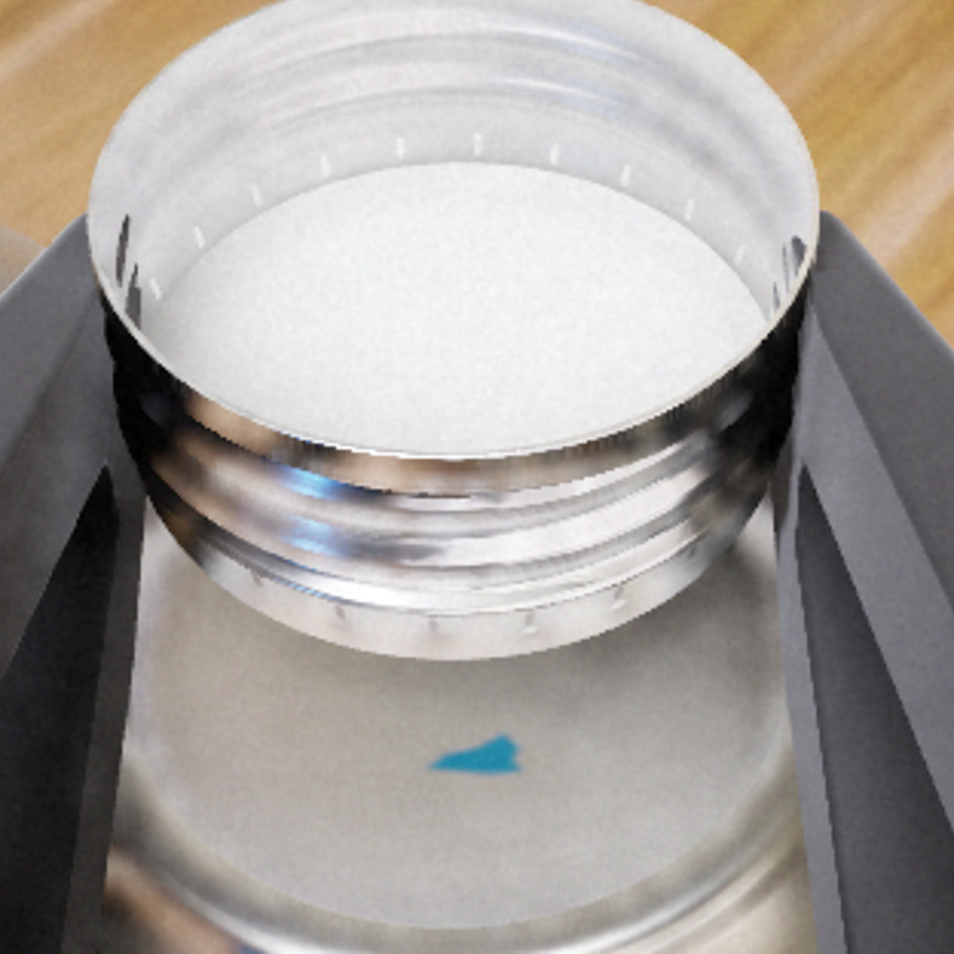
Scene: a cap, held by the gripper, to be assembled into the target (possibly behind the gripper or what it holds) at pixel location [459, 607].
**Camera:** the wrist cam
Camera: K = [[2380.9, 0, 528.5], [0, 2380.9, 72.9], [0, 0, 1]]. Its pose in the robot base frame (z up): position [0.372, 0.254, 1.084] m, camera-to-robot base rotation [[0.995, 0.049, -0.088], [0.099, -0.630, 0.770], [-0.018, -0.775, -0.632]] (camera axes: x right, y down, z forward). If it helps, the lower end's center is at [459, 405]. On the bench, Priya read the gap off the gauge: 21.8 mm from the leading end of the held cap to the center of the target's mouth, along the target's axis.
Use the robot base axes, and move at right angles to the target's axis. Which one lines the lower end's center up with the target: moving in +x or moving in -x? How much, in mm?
-x, 1.1 mm
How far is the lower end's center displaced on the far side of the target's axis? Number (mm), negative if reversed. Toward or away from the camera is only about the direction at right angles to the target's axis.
-2.7
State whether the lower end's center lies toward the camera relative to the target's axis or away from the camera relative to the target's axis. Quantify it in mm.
toward, 2.7 mm
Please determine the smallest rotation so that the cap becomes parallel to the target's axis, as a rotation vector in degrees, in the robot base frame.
[0, -1, 0]
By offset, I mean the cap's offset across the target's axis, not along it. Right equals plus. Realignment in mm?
-0.6 mm
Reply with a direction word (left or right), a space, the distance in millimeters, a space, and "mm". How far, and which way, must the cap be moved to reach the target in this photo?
left 0.6 mm
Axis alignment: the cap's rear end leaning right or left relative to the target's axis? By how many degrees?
right, 1°
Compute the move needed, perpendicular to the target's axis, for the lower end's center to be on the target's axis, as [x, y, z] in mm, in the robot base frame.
[-1.1, 2.6, 0.0]
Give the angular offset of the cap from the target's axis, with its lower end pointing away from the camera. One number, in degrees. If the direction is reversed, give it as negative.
0
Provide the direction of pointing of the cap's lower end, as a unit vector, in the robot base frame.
[-0.02, -0.01, -1.00]
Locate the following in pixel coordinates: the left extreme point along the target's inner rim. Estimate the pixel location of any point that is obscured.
[109, 629]
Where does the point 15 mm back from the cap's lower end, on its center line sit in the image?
[455, 211]
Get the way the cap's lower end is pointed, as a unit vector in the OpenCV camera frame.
[0.00, 0.78, 0.63]
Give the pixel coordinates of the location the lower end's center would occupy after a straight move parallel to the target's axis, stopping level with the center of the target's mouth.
[471, 641]
